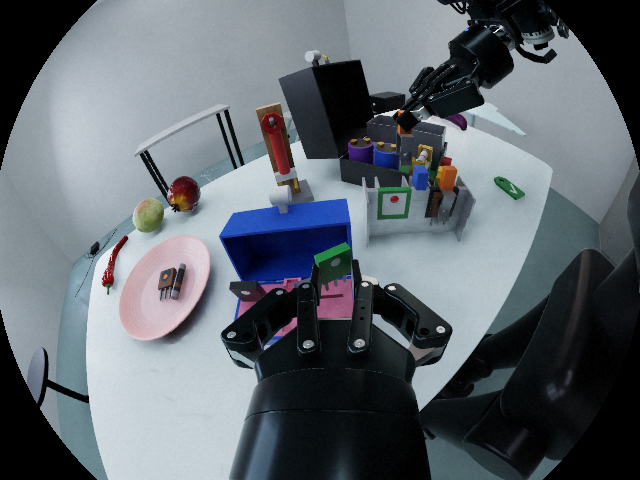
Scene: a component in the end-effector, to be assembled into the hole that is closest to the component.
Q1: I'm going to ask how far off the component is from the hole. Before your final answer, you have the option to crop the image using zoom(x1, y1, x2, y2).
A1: zoom(320, 200, 420, 300)
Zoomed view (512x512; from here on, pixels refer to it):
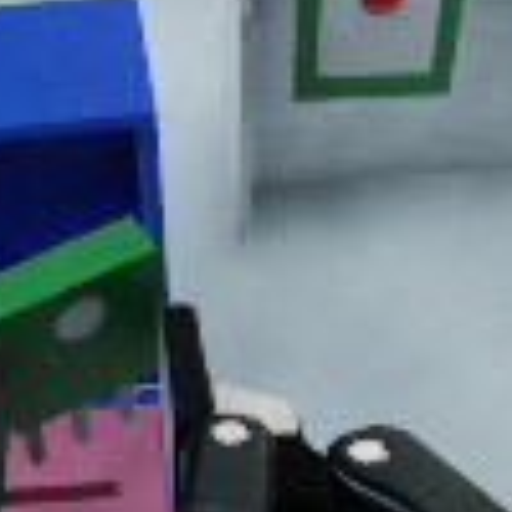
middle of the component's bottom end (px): (82, 443)
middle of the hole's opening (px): (60, 493)
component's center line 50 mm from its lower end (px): (65, 281)
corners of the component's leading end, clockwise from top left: (31, 463), (128, 417), (133, 424), (35, 470)
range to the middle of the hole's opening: 24.4 cm
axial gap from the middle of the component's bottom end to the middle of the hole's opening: 16.5 mm
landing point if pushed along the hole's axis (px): (89, 483)
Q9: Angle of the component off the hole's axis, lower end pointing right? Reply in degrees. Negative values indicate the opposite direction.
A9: -2
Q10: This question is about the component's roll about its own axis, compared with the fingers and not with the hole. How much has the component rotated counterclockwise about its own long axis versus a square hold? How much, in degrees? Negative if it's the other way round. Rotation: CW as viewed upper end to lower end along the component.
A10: 27
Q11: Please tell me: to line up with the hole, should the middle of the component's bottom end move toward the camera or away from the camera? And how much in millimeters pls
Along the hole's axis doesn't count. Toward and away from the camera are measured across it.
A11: toward, 1.1 mm
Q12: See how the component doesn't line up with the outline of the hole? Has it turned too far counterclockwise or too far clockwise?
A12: counterclockwise
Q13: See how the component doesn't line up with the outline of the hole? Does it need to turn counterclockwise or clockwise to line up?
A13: clockwise
